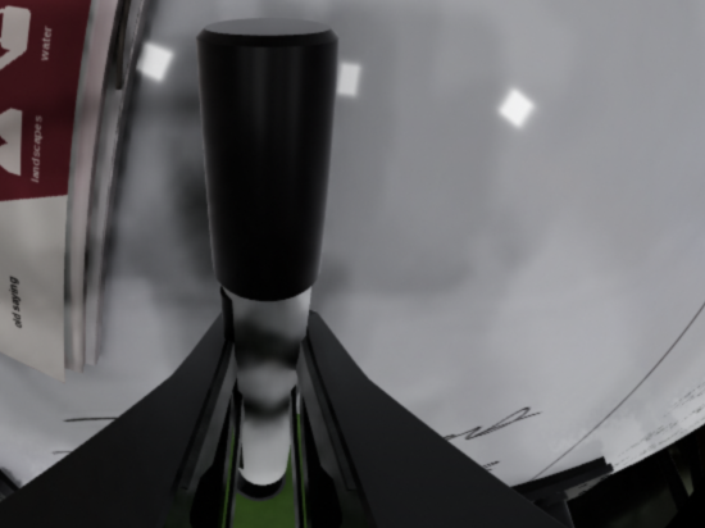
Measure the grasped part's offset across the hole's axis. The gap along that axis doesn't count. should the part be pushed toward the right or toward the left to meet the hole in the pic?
toward the left

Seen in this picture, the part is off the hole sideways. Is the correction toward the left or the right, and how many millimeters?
Toward the left, 1.5 mm
